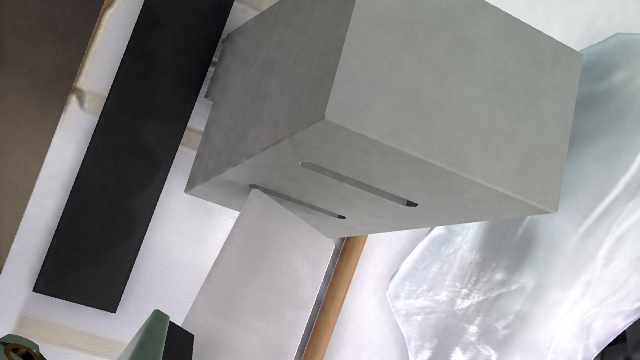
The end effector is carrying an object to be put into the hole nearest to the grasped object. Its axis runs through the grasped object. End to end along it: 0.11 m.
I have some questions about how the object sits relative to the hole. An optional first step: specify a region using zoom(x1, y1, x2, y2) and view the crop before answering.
zoom(180, 110, 430, 360)
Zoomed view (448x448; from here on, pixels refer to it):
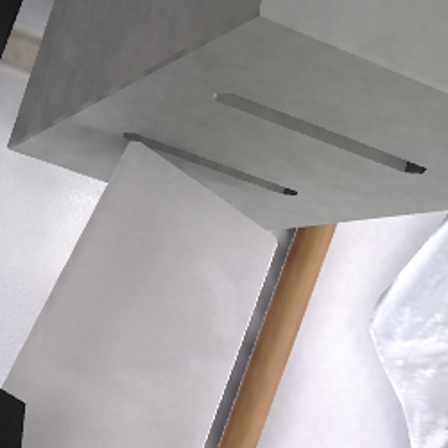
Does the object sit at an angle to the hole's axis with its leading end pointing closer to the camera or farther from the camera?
Farther
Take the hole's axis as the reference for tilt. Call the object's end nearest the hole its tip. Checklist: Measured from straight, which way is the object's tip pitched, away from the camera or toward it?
The tip is pitched 28° away from the camera.
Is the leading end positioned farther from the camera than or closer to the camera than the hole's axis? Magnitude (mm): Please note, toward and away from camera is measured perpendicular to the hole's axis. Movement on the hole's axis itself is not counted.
3 mm farther
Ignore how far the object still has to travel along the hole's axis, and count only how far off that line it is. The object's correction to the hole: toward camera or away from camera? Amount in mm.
Toward camera, 3 mm.
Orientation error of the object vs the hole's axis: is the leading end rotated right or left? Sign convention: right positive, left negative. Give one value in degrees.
7
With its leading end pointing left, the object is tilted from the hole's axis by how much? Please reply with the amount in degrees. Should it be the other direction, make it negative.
-7
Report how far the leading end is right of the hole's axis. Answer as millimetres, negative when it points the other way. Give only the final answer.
0
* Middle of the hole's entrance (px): [211, 164]
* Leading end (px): [205, 193]
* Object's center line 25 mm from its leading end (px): [161, 295]
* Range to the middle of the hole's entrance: 21.6 cm
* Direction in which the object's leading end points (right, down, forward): [0.29, -0.68, 0.67]
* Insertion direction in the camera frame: [0.25, -0.93, 0.25]
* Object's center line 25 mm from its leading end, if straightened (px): [170, 320]
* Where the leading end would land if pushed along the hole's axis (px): [212, 168]
